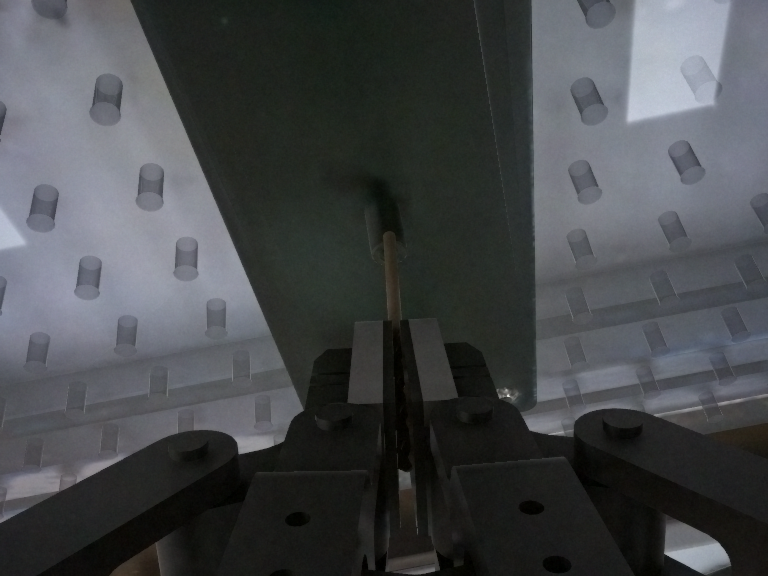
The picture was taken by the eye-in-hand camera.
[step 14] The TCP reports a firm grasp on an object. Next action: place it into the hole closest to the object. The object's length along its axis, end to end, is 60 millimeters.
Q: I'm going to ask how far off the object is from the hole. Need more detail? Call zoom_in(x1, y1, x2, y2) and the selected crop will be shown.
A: zoom_in(290, 140, 490, 340)
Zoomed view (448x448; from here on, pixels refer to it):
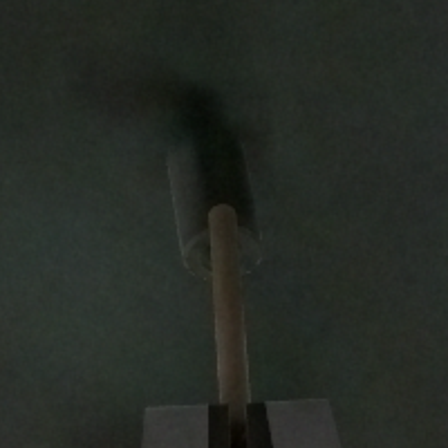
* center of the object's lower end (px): [222, 213]
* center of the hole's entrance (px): [223, 256]
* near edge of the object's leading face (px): [220, 202]
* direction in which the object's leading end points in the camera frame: [-0.04, -0.65, 0.76]
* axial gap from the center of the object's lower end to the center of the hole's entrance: 0.28 cm
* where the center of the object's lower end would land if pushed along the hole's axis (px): [218, 191]
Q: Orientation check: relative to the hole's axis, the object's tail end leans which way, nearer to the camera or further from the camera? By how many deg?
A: nearer, 10°
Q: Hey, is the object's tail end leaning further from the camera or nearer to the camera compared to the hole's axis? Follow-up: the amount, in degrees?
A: nearer, 10°
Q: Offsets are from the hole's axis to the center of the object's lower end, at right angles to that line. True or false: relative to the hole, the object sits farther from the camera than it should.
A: False
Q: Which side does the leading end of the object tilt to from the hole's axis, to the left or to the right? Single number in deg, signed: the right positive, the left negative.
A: 4
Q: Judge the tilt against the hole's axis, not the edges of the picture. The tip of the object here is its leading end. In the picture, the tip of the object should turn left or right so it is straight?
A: left
